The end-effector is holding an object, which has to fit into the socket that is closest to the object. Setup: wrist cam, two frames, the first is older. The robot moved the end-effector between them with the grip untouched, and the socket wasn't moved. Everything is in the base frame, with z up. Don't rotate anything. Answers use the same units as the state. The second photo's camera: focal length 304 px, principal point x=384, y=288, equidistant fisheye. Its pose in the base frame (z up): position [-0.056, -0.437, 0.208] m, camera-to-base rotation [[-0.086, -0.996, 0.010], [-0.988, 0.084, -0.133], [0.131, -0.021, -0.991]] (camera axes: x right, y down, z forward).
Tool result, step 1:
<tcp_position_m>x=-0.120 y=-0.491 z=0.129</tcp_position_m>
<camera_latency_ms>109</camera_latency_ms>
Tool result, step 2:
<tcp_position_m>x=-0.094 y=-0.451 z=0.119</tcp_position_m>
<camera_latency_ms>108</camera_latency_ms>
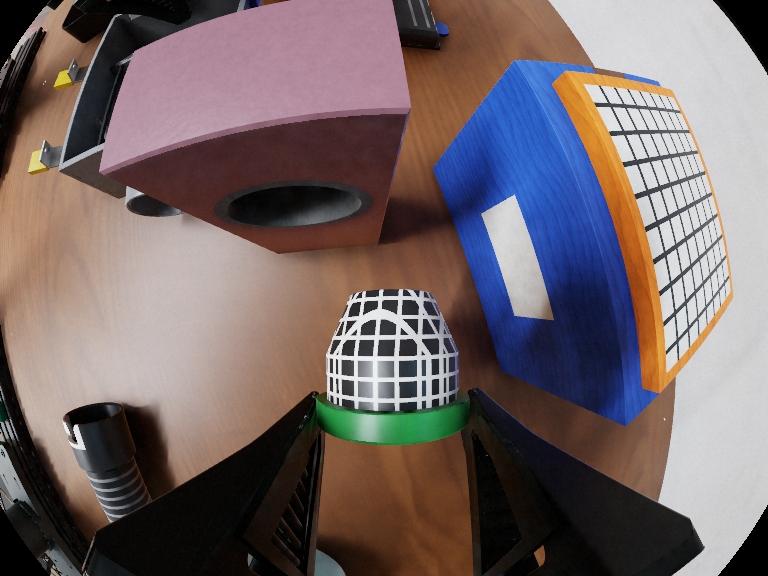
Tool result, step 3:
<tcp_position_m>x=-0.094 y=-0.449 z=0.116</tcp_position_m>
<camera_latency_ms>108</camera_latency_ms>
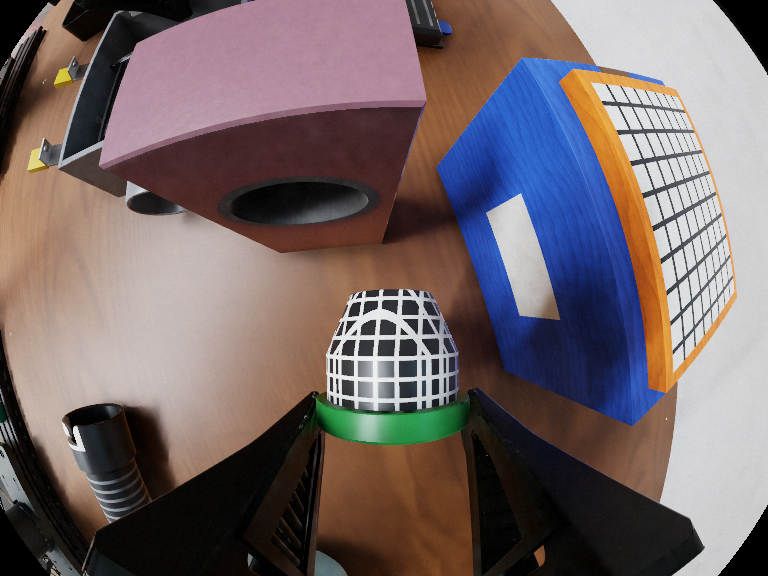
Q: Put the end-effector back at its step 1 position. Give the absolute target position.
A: x=-0.120 y=-0.491 z=0.129
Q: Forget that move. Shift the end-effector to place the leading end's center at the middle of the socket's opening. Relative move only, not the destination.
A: x=0.030 y=0.026 z=-0.004
